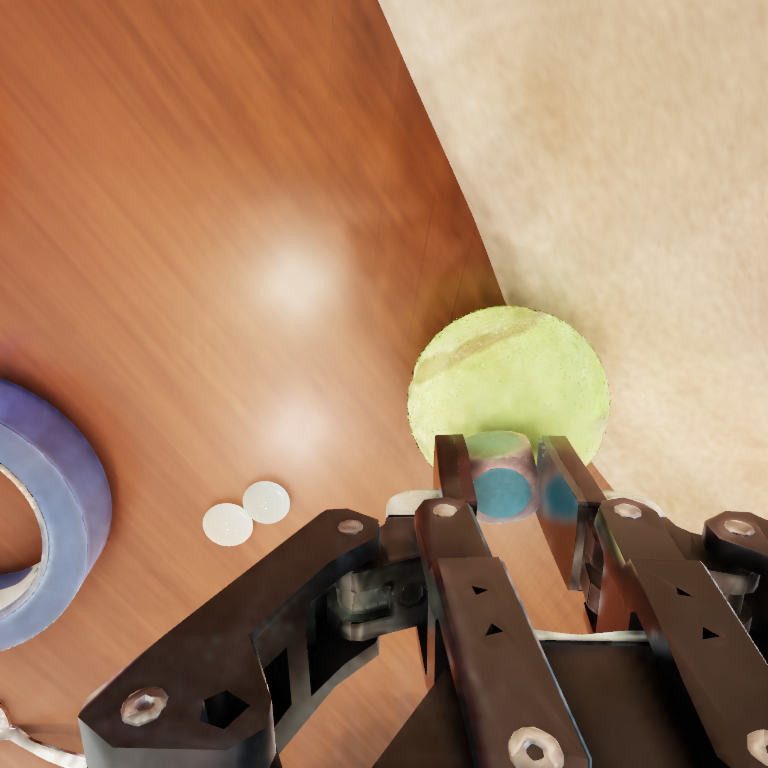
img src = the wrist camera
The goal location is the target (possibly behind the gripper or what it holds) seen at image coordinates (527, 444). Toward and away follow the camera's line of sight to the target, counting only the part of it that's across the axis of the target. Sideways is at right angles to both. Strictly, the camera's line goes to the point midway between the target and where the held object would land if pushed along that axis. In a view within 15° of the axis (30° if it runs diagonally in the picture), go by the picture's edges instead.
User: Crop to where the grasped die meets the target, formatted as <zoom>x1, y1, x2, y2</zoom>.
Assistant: <zoom>400, 370, 620, 590</zoom>
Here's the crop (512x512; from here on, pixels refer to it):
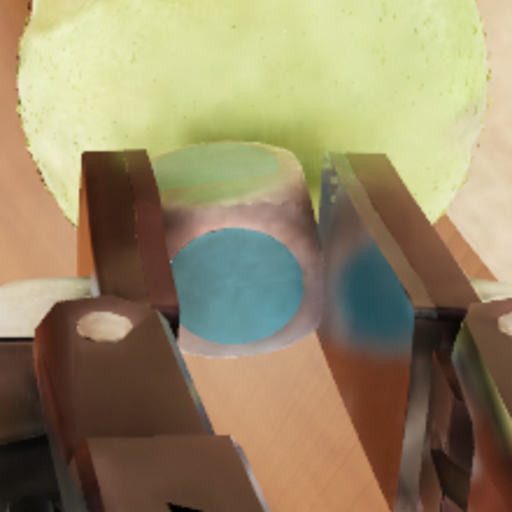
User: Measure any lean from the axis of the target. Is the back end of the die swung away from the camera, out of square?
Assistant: No
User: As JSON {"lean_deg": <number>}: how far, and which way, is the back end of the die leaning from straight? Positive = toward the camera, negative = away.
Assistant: {"lean_deg": 6}
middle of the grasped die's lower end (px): (213,210)
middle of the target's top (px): (295,172)
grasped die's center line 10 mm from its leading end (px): (225,242)
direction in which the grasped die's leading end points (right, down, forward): [0.02, -0.25, 0.97]
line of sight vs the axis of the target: 29°
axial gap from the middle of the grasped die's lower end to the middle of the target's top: 0.001 m
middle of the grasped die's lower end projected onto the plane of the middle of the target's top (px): (212,205)
